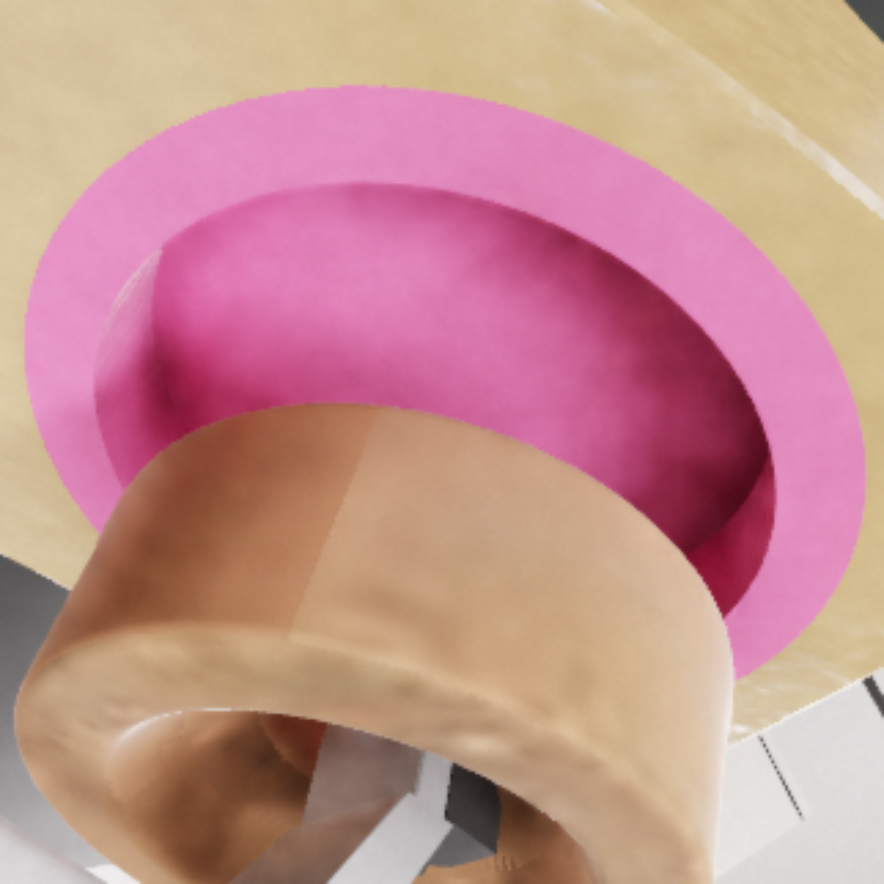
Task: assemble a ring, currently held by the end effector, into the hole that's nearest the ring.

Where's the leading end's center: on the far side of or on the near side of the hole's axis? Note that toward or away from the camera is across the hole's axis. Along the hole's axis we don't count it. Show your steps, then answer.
Leading end at [409, 650], hole at [416, 493]
Gap along the axis ≈ 12.9 mm
Pushed straight in, it lands at [432, 570]
Its miss has a component of 68.6 px to the far side
Scale that way ≈ 4.96 px/mm
Offset = 68.6 / 4.96 = 13.8 mm
=> far side
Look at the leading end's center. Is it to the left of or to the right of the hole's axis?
right
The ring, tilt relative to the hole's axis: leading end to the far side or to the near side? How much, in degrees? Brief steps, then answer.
If it were straight, the ring would be seen about 58° from end-on
It's seen about 55° from end-on
Its back end leans 58 - 55 = 3° to the near side, so its leading end points to the far side
=> 3° to the far side
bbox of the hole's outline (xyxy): [94, 183, 775, 690]
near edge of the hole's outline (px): [505, 205]
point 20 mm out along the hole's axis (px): [373, 625]
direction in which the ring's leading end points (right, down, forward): [0.17, -0.76, 0.63]
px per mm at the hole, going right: 8.2
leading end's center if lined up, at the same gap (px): [389, 575]
